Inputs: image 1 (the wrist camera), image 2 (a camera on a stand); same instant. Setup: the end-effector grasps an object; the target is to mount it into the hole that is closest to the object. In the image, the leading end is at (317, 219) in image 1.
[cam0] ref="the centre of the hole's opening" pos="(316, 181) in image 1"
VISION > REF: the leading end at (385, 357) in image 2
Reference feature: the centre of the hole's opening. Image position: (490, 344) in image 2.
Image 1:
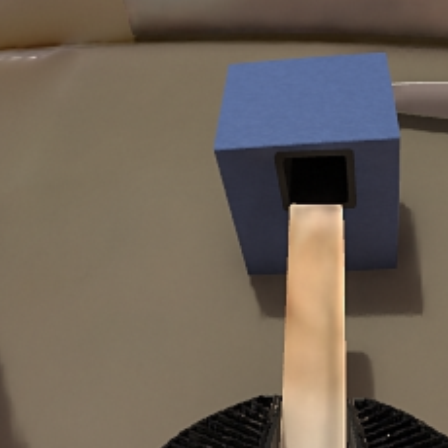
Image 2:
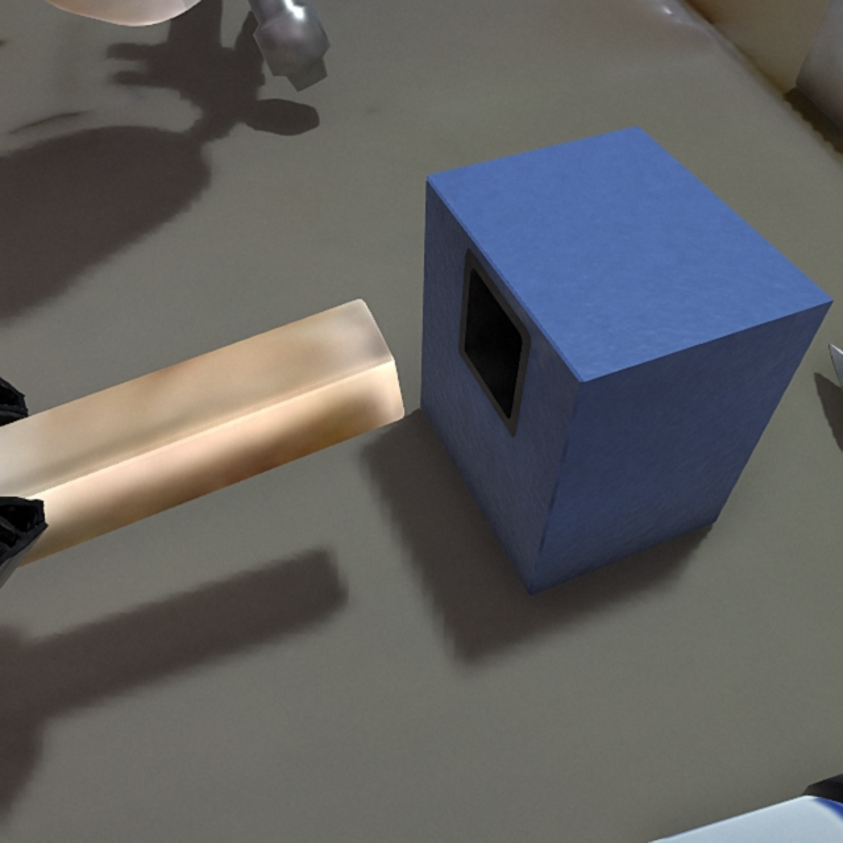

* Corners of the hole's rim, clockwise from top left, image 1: (281, 158), (345, 154), (349, 203), (290, 206)
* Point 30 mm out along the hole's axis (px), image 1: (316, 242)
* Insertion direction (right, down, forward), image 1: [0.05, -0.74, 0.67]
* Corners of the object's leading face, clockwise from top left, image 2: (362, 295), (395, 358), (406, 417), (376, 357)
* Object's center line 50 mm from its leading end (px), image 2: (142, 450)
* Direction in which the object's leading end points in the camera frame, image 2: [0.92, -0.37, 0.15]
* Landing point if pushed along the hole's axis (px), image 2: (494, 325)
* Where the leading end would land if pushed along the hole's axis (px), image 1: (317, 169)
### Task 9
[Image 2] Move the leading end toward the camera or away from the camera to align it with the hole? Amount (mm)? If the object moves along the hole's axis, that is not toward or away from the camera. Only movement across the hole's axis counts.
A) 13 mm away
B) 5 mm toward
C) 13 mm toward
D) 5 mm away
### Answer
D
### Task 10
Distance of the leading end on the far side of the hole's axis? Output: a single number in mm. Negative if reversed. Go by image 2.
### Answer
-5
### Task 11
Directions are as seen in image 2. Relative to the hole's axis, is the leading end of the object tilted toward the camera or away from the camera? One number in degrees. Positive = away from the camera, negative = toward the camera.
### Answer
-7
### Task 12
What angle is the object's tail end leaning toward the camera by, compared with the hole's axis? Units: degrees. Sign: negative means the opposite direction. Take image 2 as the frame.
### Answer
-7
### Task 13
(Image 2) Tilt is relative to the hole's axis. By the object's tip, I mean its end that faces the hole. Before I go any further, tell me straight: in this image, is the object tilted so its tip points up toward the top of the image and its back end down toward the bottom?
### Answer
Yes
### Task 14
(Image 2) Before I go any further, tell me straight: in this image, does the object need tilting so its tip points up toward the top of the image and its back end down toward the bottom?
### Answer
No
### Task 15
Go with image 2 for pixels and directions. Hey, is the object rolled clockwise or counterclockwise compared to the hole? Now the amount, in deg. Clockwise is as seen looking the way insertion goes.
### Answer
Clockwise, 3°
